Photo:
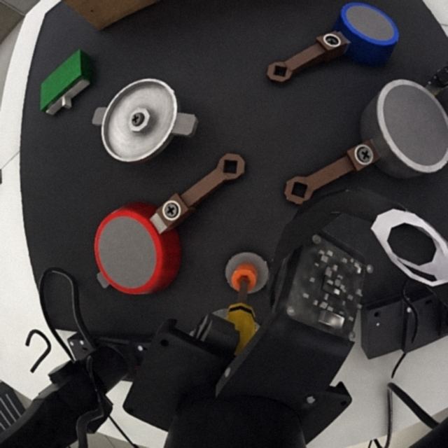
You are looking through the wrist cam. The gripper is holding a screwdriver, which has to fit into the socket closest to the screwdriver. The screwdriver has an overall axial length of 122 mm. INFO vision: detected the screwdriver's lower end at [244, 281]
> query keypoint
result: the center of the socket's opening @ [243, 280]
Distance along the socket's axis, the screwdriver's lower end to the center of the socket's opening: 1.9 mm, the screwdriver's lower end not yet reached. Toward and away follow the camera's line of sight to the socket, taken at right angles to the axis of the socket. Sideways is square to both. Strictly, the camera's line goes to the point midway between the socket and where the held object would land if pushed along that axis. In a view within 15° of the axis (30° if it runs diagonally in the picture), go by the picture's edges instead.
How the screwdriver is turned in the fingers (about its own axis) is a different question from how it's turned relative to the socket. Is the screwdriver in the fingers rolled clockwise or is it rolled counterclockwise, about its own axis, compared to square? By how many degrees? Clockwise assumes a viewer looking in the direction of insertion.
Can't tell exactly from this view: probably between 20 deg clockwise and 16 deg counterclockwise. I'd look again from closer, or from another side.

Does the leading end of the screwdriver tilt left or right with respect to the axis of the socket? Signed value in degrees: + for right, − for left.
-7

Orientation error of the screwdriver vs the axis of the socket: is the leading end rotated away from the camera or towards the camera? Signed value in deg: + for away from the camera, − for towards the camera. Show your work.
Leading end at [244, 281]
50 mm back along its center line: [241, 305]
If it were straight, that would be at [237, 297]
The difference has a component of 6.5 px away from the camera
At about 0.97 px/mm, that's 6.5 / 0.97 = 6.7 mm
Its back end leans asin(6.7 / 50) = 8° that way, so its leading end points towards the camera
Answer: -8

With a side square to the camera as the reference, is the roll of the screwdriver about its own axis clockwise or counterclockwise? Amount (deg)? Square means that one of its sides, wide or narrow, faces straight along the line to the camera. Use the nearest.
Hard to tell from this view: probably between 28 deg clockwise and 8 deg counterclockwise. A closer look or another angle would help.

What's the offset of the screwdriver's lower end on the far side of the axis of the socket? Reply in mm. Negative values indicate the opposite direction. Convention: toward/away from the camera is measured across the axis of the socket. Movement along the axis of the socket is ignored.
-0.7

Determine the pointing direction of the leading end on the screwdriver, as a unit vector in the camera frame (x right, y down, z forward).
[0.14, -0.23, 0.96]

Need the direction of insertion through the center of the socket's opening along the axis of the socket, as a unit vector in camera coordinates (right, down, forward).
[0.21, -0.06, 0.98]

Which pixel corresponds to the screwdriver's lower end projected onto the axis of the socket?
[243, 281]

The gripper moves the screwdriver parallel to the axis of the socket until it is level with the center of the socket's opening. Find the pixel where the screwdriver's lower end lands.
[244, 280]
